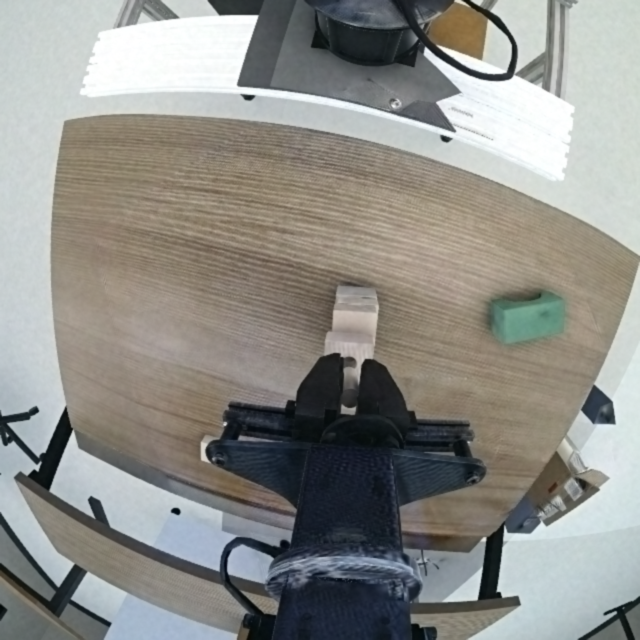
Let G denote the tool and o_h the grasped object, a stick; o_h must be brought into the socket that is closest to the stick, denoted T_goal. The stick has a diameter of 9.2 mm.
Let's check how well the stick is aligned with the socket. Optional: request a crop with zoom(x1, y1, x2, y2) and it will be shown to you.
zoom(290, 320, 390, 420)
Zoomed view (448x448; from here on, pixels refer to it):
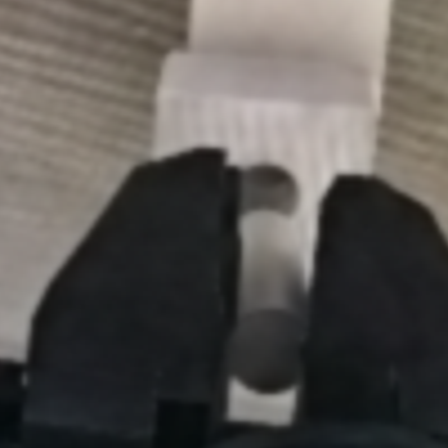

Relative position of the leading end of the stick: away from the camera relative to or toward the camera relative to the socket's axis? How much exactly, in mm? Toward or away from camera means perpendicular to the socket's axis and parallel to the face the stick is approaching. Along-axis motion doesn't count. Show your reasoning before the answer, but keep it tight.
Leading end at [264, 242], socket at [264, 197]
Gap along the axis ≈ 13.1 mm
Pushed straight in, it lands at [265, 198]
Its miss has a component of 0.9 px away from the camera
Scale that way ≈ 6.42 px/mm
Offset = 0.9 / 6.42 = 0.1 mm
So: Away, 0.1 mm

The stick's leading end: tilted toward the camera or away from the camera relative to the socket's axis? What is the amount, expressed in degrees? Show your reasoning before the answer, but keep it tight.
If it were straight, the stick would be seen about 28° from end-on
It's seen about 13° from end-on
Its back end leans 28 - 13 = 15° toward the camera, so its leading end points away from the camera
So: Away, 15°
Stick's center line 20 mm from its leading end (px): [266, 281]
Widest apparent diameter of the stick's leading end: 70 px
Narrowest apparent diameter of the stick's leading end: 68 px
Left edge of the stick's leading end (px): [228, 241]
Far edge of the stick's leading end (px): [262, 276]
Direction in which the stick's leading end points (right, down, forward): [0.07, -0.07, 1.00]
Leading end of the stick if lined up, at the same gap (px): [262, 242]
